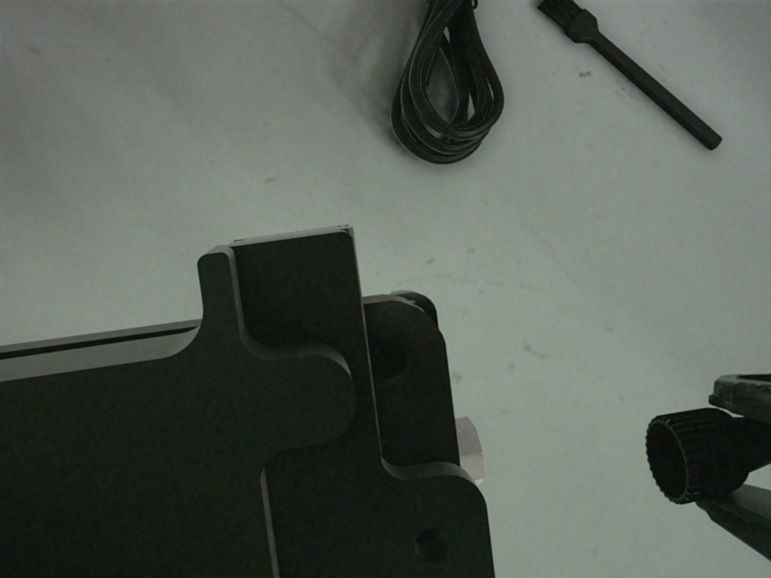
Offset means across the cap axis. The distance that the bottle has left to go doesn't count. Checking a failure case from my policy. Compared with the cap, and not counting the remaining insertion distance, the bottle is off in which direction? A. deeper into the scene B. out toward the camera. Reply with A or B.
A

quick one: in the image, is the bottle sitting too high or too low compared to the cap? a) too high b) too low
a
